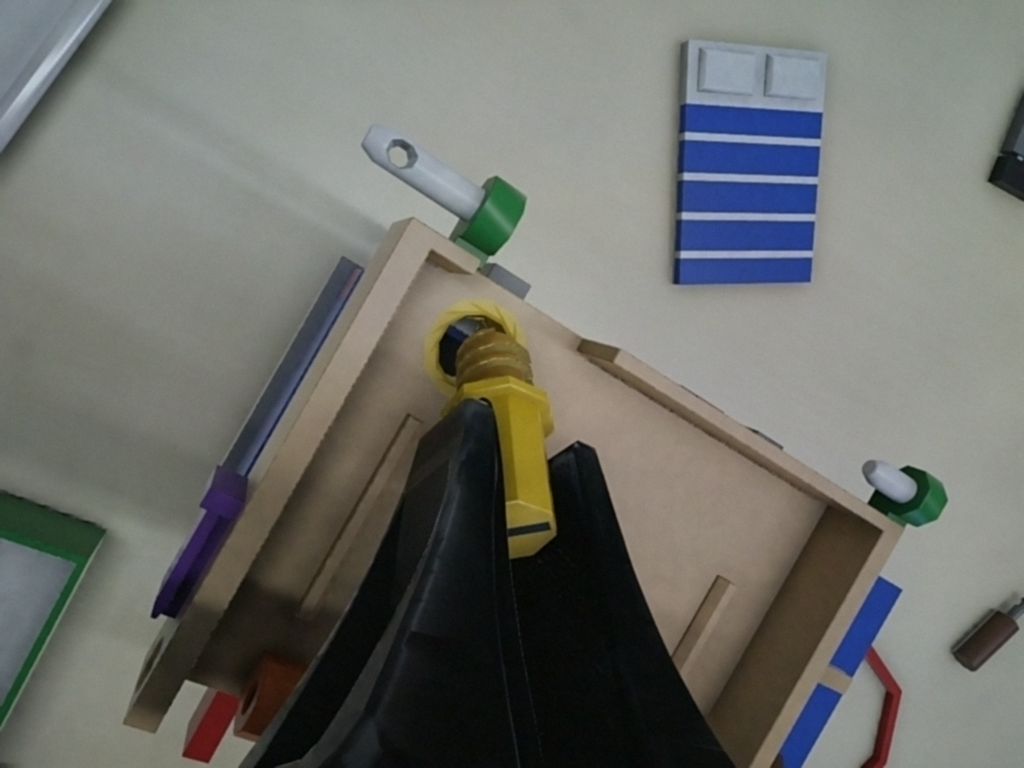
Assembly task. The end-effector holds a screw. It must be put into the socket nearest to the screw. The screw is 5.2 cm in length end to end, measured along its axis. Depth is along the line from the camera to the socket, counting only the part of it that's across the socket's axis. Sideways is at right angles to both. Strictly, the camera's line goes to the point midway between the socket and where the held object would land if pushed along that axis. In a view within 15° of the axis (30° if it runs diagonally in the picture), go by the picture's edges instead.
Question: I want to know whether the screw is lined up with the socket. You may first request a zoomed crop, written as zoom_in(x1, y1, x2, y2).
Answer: zoom_in(390, 260, 580, 450)
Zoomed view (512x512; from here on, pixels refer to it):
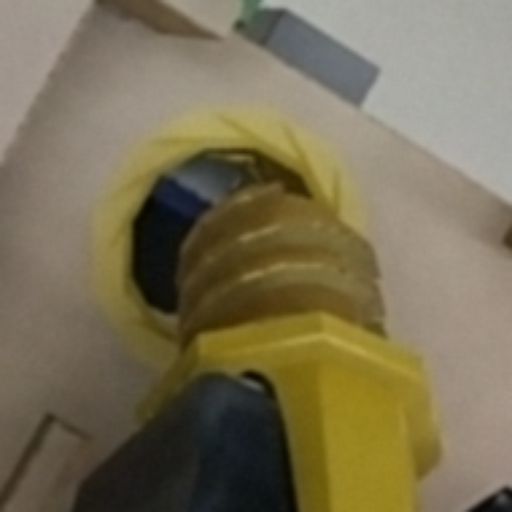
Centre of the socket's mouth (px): (231, 250)
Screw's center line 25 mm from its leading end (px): (292, 454)
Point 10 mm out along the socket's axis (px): (259, 264)
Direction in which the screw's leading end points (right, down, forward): [-0.07, -0.70, 0.71]
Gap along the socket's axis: 9.9 mm
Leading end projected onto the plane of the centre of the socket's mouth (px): (247, 237)
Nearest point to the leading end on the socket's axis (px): (259, 264)
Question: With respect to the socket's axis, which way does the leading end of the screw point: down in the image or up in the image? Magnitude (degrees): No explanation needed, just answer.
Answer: Up, 35°
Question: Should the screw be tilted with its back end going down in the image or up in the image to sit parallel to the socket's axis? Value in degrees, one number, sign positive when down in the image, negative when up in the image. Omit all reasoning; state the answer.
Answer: -35
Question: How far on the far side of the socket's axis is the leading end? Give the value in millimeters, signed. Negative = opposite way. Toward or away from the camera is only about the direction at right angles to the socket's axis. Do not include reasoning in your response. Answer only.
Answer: 0.9
